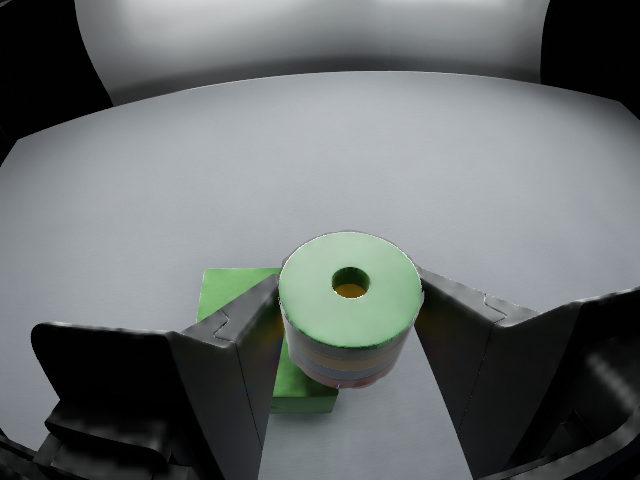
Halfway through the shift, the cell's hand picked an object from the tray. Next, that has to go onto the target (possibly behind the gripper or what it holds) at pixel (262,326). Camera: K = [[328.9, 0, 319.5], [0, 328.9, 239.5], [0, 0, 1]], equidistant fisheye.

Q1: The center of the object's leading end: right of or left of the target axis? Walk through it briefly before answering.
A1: Bottom at [345, 334], target at [262, 326]
Gap along the axis ≈ 13.9 mm
Pushed straight on, it lands at [342, 346]
Its miss has a component of 77.8 px right
Scale that way ≈ 2.41 px/mm
Offset = 77.8 / 2.41 = 32.3 mm
Answer: Right
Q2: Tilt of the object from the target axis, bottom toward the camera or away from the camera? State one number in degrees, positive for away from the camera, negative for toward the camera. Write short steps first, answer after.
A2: If it were straight, the object would be seen about 21° from end-on
It's seen about 28° from end-on
Its tail end leans 28 - 21 = 7° away from the camera, so its bottom points toward the camera
Answer: -7
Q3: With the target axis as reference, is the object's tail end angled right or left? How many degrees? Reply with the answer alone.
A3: 0°
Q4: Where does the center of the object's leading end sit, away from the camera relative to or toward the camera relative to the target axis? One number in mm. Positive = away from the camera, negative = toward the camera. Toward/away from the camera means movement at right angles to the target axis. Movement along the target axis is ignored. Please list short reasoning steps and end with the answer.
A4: Bottom at [345, 334], target at [262, 326]
Gap along the axis ≈ 13.9 mm
Pushed straight on, it lands at [342, 346]
Its miss has a component of 29.0 px toward the camera
Scale that way ≈ 2.24 px/mm
Offset = 29.0 / 2.24 = 12.9 mm
Answer: -12.9
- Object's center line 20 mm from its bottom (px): [347, 305]
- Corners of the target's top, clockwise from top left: [201, 268], [330, 264], [340, 393], [186, 393]
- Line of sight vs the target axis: 24°
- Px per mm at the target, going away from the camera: 2.2
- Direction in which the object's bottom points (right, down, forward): [0.02, 0.70, 0.72]
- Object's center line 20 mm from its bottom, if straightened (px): [349, 312]
